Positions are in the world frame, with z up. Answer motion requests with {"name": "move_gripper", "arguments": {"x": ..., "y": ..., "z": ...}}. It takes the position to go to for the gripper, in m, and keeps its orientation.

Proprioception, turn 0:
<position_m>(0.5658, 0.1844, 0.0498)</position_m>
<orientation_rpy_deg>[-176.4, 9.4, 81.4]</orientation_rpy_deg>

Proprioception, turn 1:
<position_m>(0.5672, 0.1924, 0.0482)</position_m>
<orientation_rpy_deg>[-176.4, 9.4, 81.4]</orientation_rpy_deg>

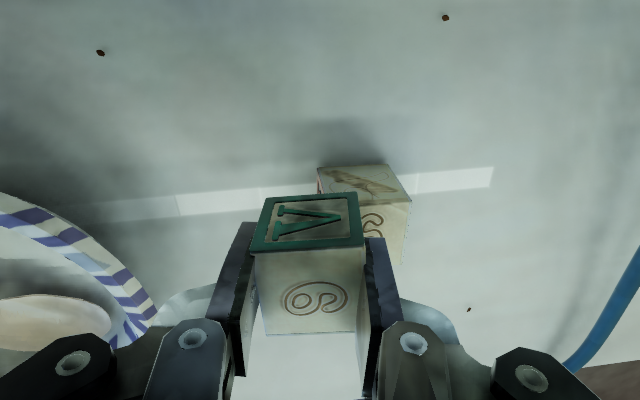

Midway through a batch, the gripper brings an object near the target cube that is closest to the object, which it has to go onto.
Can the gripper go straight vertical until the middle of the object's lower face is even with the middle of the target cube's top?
{"name": "move_gripper", "arguments": {"x": 0.5672, "y": 0.1924, "z": 0.0433}}
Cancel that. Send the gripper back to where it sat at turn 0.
{"name": "move_gripper", "arguments": {"x": 0.5658, "y": 0.1844, "z": 0.0498}}
